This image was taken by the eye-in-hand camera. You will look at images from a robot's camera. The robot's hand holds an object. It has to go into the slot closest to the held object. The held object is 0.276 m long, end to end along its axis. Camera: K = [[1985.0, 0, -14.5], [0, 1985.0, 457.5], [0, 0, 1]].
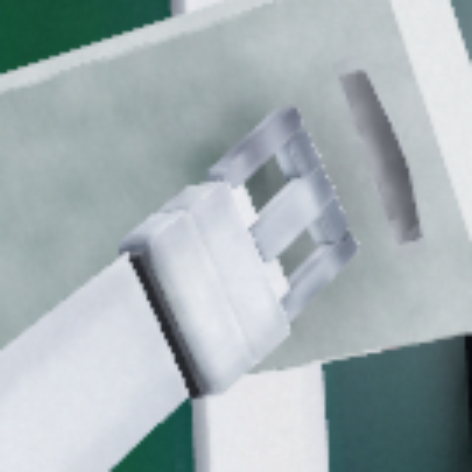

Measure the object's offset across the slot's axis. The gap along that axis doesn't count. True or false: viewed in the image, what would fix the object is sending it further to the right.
True
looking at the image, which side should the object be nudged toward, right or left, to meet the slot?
right
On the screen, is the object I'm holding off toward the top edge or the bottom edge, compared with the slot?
bottom
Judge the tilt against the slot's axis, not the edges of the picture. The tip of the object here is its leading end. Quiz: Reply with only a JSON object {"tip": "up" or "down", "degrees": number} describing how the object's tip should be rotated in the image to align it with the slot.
{"tip": "down", "degrees": 8.5}
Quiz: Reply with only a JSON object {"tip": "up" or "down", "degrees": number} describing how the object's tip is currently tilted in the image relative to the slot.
{"tip": "up", "degrees": 8.5}
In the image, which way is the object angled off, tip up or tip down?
Tip up
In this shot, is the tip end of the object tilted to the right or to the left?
It's tilted to the right.
